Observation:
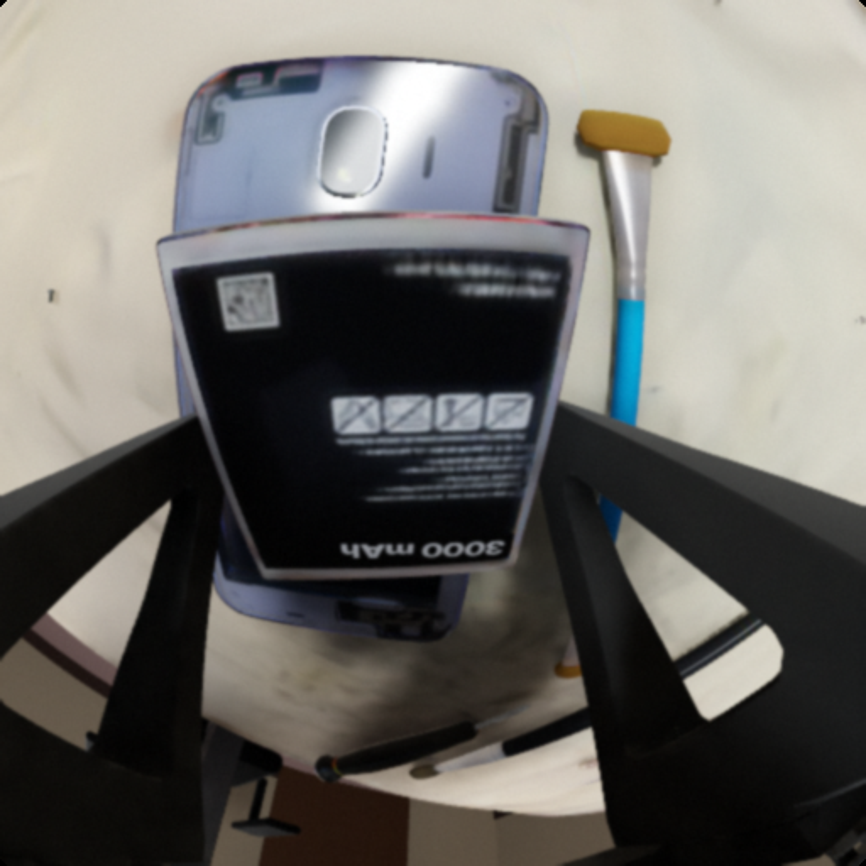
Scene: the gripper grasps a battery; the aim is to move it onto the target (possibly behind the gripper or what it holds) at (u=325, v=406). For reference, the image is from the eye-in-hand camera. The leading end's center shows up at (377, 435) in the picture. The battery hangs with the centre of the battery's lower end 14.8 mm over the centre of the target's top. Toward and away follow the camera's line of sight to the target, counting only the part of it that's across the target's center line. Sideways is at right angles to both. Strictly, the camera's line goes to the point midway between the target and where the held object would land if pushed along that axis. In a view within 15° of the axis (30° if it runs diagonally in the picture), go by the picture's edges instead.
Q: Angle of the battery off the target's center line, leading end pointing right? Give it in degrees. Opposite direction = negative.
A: -12
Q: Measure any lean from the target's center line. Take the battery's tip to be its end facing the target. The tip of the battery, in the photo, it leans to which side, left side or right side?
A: left
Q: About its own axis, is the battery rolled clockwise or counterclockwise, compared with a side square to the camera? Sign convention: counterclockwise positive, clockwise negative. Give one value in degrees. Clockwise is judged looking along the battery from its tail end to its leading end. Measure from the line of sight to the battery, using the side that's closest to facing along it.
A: 3
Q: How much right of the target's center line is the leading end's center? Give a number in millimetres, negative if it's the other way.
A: 12
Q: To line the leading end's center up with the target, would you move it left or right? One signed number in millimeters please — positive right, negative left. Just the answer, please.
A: -12
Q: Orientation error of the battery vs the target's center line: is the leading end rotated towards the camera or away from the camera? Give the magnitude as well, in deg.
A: towards, 8 degrees
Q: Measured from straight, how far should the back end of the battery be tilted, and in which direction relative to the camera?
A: 8°, toward the camera
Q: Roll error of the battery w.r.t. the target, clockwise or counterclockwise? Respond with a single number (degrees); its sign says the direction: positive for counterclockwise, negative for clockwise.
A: 5
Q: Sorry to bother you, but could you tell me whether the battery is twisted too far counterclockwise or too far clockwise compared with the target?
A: Counterclockwise
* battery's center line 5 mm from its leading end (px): (377, 452)
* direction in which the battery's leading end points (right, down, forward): [-0.10, -0.60, 0.79]
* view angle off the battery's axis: 37 degrees
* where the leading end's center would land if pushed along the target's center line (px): (386, 406)
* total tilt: 14 degrees
